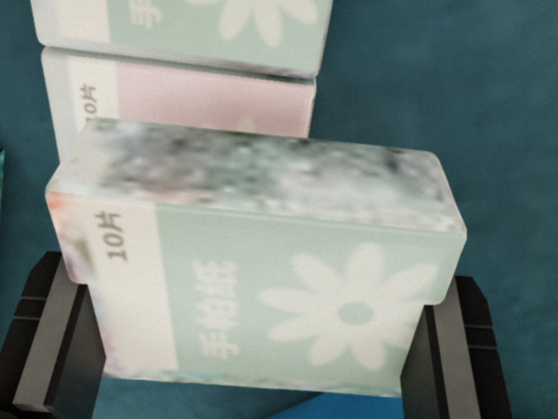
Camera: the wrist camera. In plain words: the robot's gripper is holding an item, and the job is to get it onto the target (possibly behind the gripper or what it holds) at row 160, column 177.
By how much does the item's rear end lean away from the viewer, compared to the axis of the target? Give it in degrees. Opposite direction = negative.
+1
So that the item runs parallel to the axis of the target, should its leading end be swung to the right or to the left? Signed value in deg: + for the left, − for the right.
0
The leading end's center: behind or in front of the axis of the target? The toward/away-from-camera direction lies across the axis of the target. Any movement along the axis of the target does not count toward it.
in front
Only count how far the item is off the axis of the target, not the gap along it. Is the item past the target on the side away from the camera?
No
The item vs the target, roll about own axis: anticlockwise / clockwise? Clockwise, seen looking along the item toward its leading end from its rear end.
anticlockwise
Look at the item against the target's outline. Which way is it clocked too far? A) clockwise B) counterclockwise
B
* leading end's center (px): (260, 222)
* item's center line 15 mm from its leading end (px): (257, 268)
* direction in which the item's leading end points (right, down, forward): [0.06, -0.62, 0.78]
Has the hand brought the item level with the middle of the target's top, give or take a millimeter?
no
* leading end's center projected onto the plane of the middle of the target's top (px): (265, 155)
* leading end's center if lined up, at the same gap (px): (155, 226)
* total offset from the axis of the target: 25.2 mm
